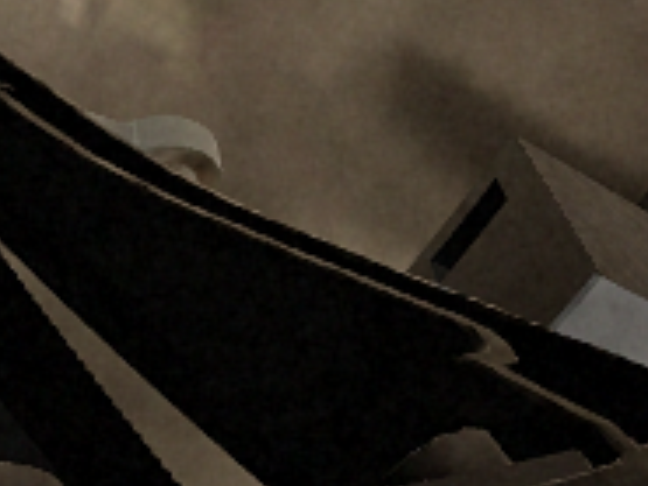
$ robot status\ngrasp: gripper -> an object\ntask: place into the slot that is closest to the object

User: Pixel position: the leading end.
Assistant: (211, 183)

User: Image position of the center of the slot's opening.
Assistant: (467, 231)

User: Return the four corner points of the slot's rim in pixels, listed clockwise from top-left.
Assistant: (495, 177), (507, 199), (438, 284), (430, 260)

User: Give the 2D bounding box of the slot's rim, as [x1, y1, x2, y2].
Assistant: [430, 177, 507, 284]

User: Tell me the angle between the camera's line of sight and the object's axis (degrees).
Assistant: 62

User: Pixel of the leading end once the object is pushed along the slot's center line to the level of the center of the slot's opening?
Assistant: (445, 299)

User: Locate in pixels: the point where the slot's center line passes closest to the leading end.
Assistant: (241, 112)

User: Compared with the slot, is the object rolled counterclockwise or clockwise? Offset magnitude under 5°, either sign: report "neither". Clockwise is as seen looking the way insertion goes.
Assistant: Clockwise

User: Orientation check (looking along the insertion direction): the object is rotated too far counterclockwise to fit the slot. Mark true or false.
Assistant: False

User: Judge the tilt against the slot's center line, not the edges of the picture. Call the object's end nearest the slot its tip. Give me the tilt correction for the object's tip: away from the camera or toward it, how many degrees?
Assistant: Toward the camera, 14°

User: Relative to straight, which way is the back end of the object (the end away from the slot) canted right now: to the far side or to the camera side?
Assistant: Camera side

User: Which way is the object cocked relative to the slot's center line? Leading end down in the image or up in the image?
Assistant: Up

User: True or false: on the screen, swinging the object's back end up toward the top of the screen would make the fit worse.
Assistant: False

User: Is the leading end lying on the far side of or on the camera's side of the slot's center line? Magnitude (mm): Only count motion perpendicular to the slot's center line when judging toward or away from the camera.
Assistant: 2.9 mm to the camera's side

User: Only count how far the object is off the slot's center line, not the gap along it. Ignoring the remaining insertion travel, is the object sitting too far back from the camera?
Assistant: No.
